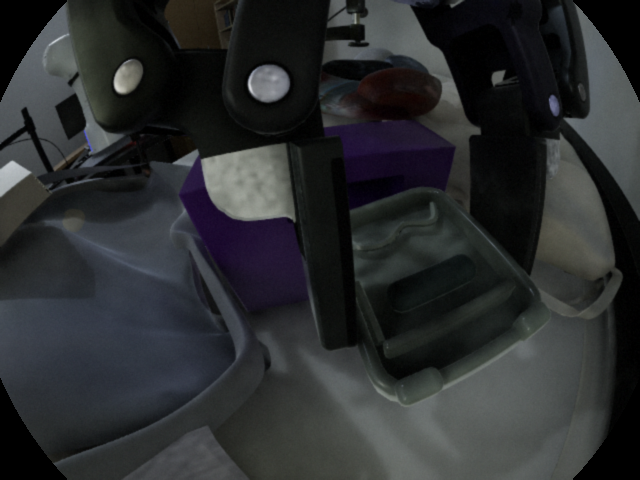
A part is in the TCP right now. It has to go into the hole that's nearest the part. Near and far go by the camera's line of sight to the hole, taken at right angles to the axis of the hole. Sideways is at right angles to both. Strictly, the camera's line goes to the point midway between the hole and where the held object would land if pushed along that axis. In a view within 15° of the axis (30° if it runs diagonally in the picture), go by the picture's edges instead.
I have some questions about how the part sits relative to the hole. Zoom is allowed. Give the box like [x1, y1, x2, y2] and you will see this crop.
[190, 60, 560, 430]
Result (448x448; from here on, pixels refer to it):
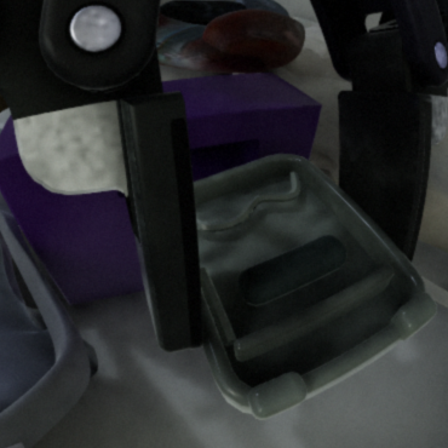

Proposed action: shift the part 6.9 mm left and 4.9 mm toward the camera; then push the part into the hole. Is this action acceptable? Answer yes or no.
No. Tilt the part's tail end 2° left and 4° away from the camera, pivoting on its leading end. Turn it 11° clockwise, as seen from its tail end. Then make that move, and push it straight in.

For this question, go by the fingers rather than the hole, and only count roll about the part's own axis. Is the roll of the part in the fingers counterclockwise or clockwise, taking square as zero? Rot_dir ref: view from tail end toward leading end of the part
counterclockwise

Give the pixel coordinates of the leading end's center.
[228, 184]

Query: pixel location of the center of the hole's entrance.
[190, 167]

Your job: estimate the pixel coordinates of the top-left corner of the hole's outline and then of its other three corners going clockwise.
[110, 164], [260, 138], [255, 171], [118, 198]

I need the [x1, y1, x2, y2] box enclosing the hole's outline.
[110, 138, 260, 198]

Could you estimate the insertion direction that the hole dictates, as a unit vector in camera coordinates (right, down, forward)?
[-0.20, -0.68, 0.70]

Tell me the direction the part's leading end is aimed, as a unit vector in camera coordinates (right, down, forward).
[-0.20, -0.63, 0.75]

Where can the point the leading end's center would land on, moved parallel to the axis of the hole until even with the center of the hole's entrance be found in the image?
[217, 166]

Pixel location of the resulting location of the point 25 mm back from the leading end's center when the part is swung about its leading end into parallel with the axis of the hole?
[269, 253]
